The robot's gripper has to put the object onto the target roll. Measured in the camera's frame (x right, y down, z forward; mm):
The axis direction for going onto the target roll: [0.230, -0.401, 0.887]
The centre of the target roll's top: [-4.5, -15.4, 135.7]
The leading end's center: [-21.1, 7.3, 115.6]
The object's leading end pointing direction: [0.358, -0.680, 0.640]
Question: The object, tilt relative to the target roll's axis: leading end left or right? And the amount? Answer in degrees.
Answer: 9 degrees right
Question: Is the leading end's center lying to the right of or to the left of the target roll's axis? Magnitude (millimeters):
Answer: 9.7 mm left
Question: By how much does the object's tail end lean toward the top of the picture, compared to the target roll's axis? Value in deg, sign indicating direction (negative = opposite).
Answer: -21
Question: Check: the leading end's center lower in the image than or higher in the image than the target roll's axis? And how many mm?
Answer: 12.5 mm lower
